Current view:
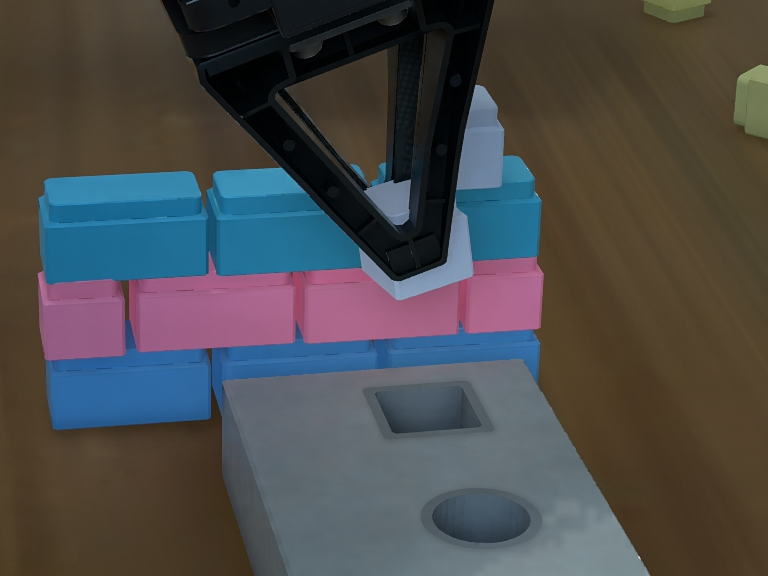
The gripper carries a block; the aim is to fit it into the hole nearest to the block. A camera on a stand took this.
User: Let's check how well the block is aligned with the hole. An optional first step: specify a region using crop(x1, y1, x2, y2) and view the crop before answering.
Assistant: crop(270, 100, 620, 450)
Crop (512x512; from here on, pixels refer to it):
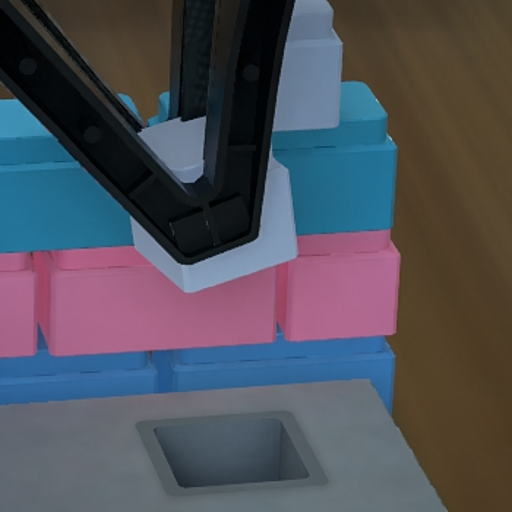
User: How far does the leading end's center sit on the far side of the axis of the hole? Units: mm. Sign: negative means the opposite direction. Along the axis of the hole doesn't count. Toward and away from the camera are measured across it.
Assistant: +6
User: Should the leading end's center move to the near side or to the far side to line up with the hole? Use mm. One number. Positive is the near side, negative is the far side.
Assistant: +6
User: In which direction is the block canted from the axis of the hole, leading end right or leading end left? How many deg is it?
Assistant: Right, 8°
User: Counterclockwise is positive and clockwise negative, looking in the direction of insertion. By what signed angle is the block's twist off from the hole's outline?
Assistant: +13°
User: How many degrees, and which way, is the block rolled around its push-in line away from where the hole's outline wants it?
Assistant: 13° counterclockwise.
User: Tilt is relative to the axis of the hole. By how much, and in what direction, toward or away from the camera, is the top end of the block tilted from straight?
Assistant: 3° toward the camera
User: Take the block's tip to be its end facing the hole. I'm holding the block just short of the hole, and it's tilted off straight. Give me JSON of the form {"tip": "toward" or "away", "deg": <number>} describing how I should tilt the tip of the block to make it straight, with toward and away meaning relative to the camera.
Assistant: {"tip": "toward", "deg": 3}
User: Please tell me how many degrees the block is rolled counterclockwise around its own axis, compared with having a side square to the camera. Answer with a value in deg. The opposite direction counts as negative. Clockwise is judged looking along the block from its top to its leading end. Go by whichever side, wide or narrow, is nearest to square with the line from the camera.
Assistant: +23
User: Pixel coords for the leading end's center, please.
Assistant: (216, 253)
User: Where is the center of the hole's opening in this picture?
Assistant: (230, 452)
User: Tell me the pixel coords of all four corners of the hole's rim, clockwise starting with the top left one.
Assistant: (151, 427), (279, 417), (311, 478), (179, 488)
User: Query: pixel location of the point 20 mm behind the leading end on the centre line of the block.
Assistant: (201, 140)
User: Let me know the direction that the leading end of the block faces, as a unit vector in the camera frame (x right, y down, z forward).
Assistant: [0.12, 0.88, 0.46]
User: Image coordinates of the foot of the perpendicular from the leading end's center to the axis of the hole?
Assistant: (237, 270)
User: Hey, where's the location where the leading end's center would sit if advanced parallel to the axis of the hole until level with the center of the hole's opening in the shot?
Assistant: (209, 433)
